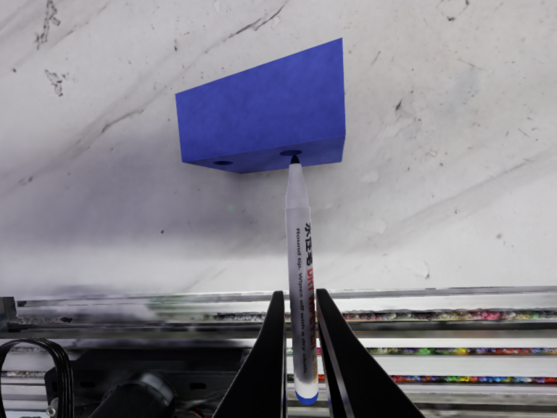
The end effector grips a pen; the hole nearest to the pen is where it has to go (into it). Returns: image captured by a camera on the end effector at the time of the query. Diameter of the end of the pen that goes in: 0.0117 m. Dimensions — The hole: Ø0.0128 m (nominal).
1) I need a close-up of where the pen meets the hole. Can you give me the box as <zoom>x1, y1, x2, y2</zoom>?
<zoom>230, 130, 370, 270</zoom>
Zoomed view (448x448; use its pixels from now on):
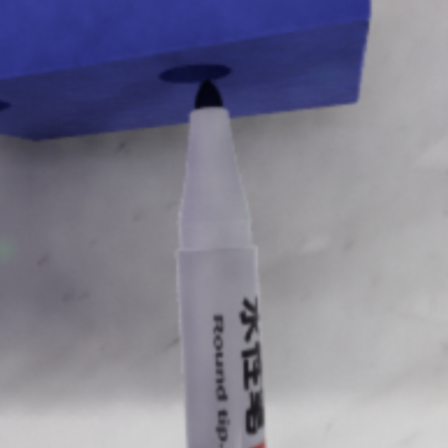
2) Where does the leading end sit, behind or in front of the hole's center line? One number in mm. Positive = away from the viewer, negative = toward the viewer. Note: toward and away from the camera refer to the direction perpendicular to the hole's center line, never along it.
-9.0
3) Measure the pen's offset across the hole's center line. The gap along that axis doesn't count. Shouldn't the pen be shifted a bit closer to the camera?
No
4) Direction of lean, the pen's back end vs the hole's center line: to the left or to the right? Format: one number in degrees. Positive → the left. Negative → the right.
0
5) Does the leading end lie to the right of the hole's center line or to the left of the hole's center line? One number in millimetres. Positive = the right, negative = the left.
2.0
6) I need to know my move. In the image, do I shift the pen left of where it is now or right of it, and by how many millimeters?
Left of it, 2.0 mm
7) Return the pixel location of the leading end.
[207, 79]
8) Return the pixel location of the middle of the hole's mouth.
[194, 74]
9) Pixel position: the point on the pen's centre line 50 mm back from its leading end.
[222, 388]
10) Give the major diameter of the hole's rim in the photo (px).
73 px
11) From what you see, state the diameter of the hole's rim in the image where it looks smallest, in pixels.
18 px
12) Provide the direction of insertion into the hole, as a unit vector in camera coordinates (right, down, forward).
[-0.06, -1.00, -0.07]
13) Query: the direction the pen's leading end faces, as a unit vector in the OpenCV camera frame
[-0.06, -1.00, -0.04]
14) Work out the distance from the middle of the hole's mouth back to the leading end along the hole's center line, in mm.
3.2 mm
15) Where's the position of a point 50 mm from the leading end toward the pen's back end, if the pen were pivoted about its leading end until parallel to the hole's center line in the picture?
[224, 385]
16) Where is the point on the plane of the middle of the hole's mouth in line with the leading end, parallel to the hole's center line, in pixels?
[206, 59]
